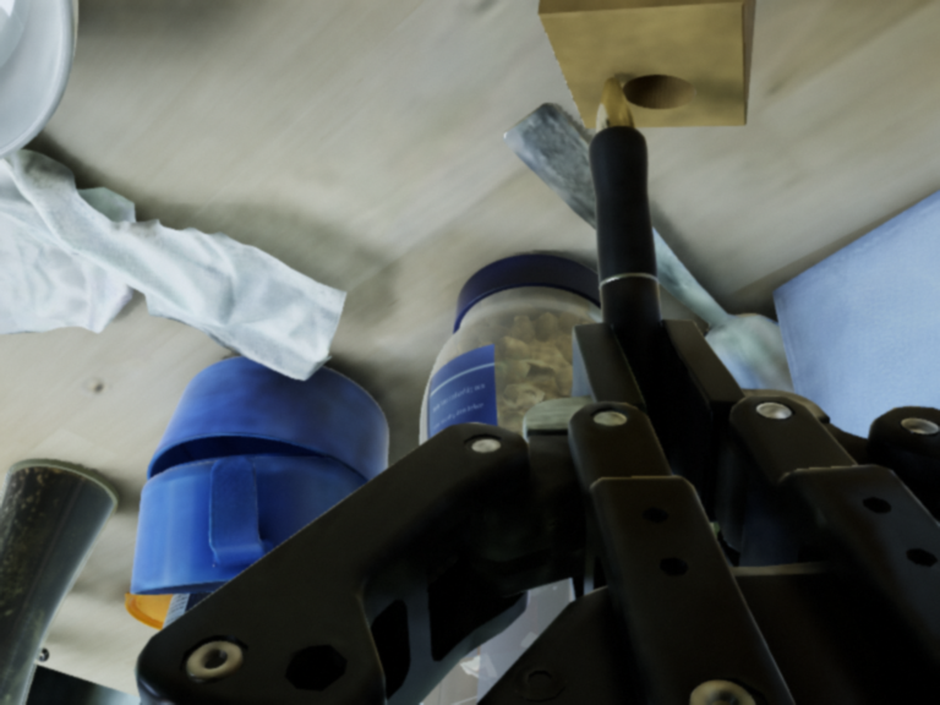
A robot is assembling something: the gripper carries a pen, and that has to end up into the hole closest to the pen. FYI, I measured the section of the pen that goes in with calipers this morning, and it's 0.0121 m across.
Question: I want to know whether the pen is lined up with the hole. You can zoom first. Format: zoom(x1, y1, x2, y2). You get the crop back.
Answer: zoom(450, 0, 760, 310)
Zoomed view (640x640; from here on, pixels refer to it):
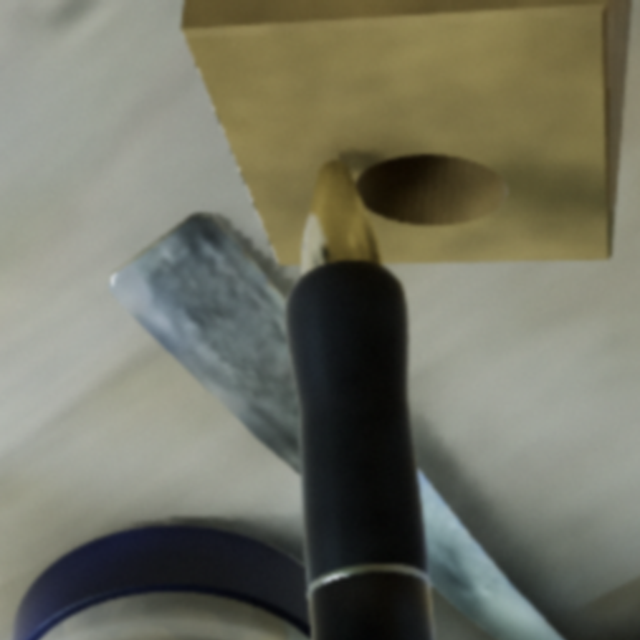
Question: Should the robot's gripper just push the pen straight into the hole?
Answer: No. Tilt the pen's rear end 10 deg left and 7 deg away from the camera, pivoting on its leading end. Move the pen 10.2 mm right and 6.5 mm away from the camera. Then guide it straight in.
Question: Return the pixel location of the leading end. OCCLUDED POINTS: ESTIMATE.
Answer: x=333, y=166
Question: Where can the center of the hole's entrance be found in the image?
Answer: x=430, y=191
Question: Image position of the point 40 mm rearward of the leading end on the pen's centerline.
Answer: x=363, y=526
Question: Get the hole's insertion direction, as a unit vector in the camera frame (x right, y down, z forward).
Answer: [0.13, -0.98, 0.17]
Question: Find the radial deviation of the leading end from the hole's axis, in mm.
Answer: 12.1 mm
